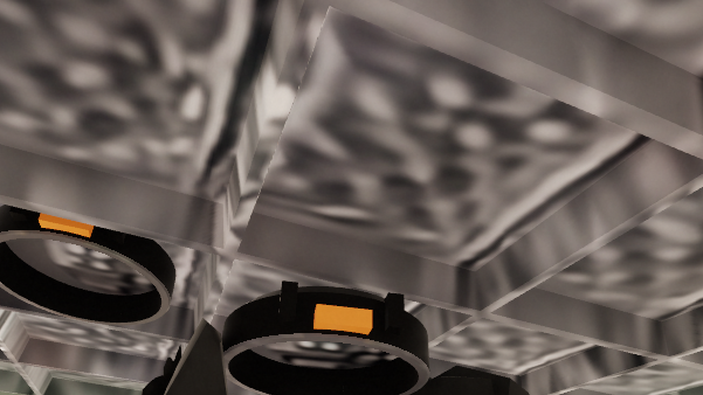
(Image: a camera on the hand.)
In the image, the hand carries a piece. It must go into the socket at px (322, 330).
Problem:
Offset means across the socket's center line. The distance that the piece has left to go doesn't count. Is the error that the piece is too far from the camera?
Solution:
No

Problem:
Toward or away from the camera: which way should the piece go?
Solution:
Away from the camera
